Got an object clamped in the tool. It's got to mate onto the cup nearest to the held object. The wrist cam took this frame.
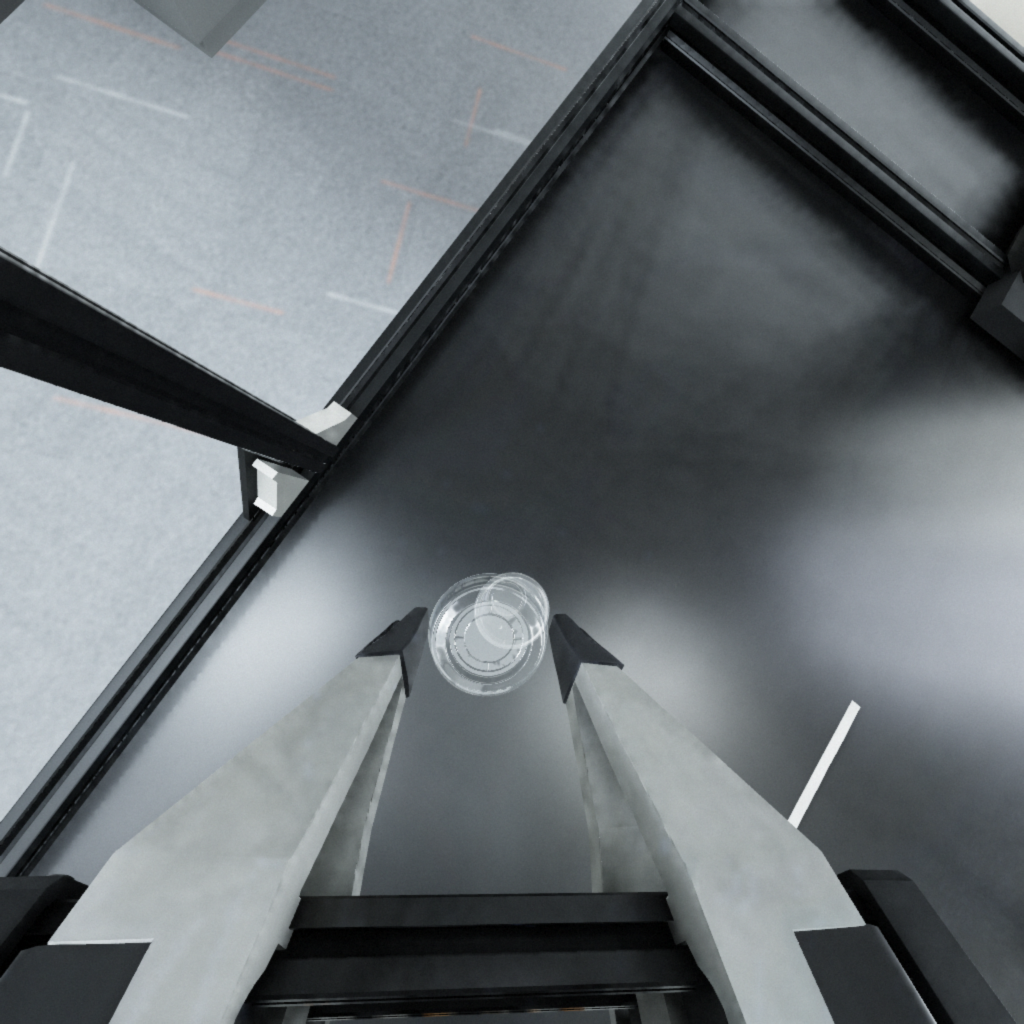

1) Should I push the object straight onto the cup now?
No. Tilt the object's back end 7 degrees up in the image, pivoting on its leading end. Shift the object 15 mm right and 6 mm down in the image. Then guide it straight on.
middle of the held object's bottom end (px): (488, 633)
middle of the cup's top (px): (512, 611)
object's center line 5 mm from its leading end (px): (488, 638)
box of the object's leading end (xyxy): [428, 573, 547, 691]
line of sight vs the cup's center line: 15 degrees
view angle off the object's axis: 24 degrees
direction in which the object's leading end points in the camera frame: [-0.07, -0.07, 0.99]
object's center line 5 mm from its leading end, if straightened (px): (489, 637)
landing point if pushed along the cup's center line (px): (486, 600)
